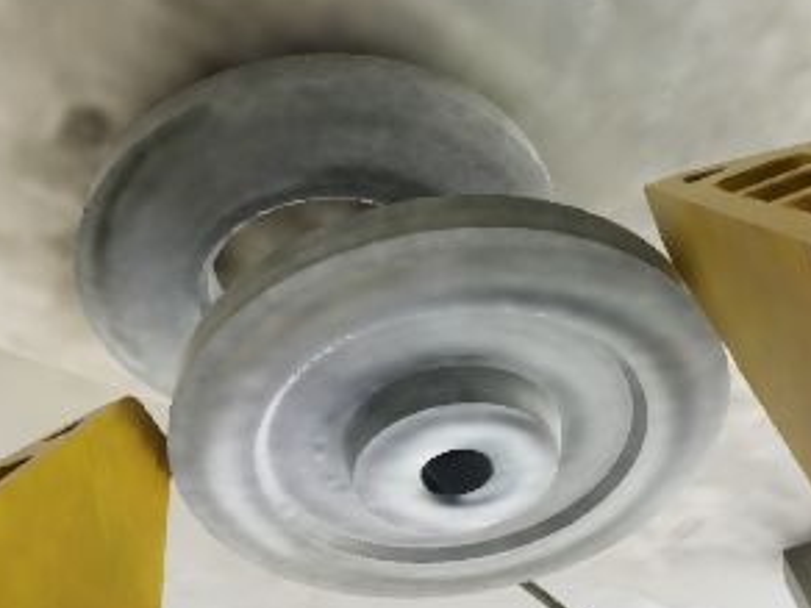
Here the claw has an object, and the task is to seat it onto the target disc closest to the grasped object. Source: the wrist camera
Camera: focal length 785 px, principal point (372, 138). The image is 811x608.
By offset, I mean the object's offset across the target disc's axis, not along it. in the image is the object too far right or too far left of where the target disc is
too far right
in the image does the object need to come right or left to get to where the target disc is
left
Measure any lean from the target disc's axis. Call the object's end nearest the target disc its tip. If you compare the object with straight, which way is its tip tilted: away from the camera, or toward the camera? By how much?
Away from the camera, 4 degrees
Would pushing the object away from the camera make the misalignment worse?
Yes
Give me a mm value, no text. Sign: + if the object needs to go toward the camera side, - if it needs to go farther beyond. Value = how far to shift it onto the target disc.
7.3
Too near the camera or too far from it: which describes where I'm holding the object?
Too far from it.
